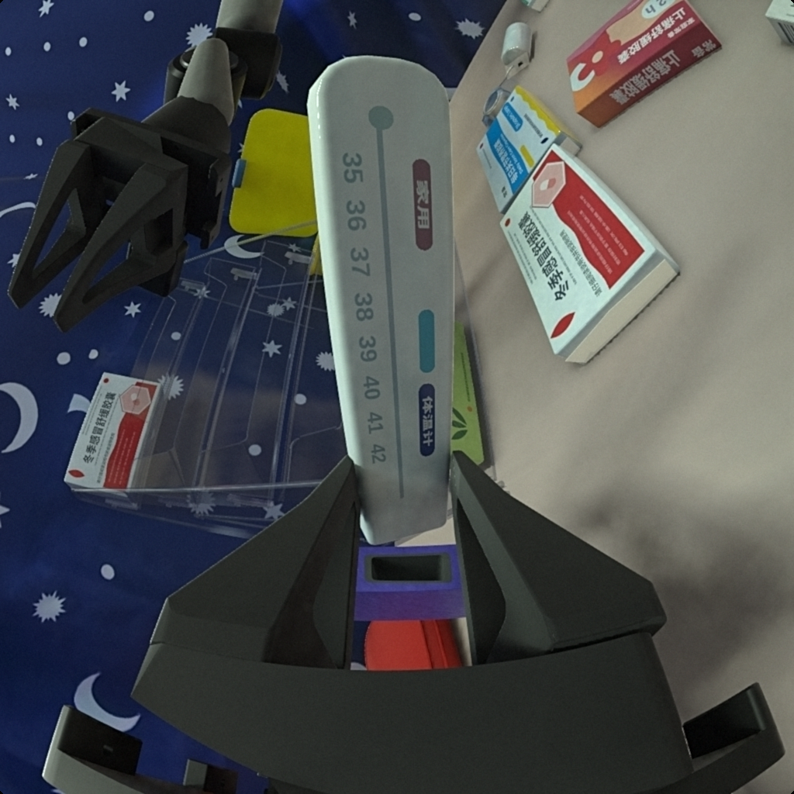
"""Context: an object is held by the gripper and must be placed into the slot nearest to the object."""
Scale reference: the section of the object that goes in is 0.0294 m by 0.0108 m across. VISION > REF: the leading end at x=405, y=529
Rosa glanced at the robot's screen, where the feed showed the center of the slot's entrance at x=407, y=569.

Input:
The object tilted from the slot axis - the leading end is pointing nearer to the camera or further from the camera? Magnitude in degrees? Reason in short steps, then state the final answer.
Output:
If it were straight, the object would be seen about 26° from end-on
It's seen about 41° from end-on
Its rear end leans 41 - 26 = 15° further from the camera, so its leading end points nearer to the camera
So: Nearer, 15 deg
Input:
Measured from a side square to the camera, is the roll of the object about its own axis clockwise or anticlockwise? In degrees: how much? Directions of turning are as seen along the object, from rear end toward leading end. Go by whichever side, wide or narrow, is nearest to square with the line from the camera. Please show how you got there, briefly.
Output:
Across its leading end, its midline runs from x=368, y=540 to x=440, y=518
Square to the camera, that would run from x=366, y=531 to x=443, y=527
So it's rolled about 19° anticlockwise
So: Anticlockwise, 19 deg
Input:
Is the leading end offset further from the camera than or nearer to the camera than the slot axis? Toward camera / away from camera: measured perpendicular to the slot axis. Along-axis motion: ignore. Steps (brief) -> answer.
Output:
Leading end at x=405, y=529, slot at x=407, y=569
Gap along the axis ≈ 28.7 mm
Pushed straight in, it lands at x=407, y=558
Its miss has a component of 10.4 px further from the camera
Scale that way ≈ 2.19 px/mm
Offset = 10.4 / 2.19 = 4.7 mm
So: Further
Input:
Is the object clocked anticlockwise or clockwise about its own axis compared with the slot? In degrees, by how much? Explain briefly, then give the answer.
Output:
Across its leading end, its midline runs from x=368, y=540 to x=440, y=518
Matched to the slot, that would run from x=366, y=530 to x=443, y=527
So it's rolled about 21° anticlockwise
So: Anticlockwise, 21 deg
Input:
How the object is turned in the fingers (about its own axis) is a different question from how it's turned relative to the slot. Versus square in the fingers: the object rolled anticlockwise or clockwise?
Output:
Anticlockwise
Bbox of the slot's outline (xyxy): [371, 555, 444, 581]
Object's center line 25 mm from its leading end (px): x=402, y=477
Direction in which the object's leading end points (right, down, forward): [0.05, 0.87, 0.50]
